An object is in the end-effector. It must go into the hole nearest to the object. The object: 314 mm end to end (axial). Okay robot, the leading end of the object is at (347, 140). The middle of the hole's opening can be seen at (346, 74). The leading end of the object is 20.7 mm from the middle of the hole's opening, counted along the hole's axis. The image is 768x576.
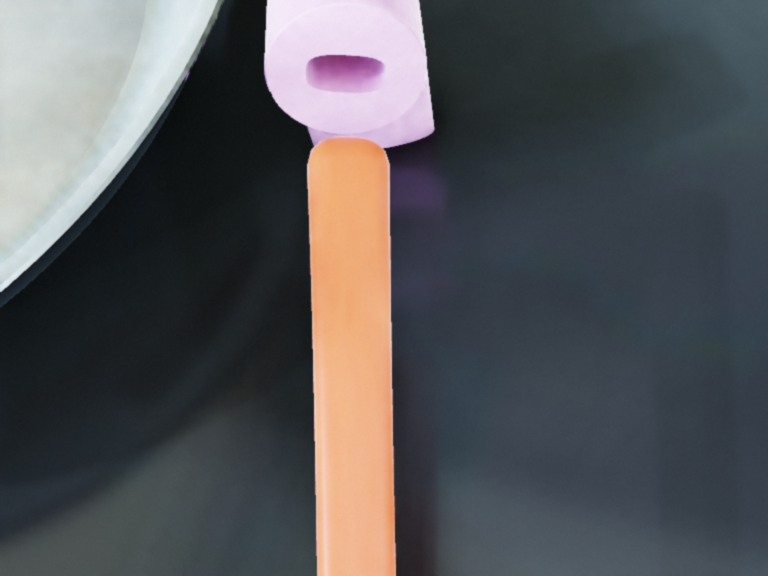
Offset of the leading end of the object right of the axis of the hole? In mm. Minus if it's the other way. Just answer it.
-0.3
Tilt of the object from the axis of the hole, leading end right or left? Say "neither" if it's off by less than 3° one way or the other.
neither
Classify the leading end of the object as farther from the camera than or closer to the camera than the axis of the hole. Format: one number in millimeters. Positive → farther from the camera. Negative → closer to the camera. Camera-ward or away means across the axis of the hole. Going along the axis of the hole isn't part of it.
+0.1
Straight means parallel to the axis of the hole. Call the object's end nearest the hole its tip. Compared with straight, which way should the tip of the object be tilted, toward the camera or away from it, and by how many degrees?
Away from the camera, 20°
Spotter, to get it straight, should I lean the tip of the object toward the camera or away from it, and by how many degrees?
Away from the camera, 20°
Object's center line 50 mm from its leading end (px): (352, 383)
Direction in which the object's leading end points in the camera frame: [-0.03, -0.95, 0.30]
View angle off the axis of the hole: 39°
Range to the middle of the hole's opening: 20.0 cm
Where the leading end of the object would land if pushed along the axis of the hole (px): (345, 74)
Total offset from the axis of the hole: 0.3 mm
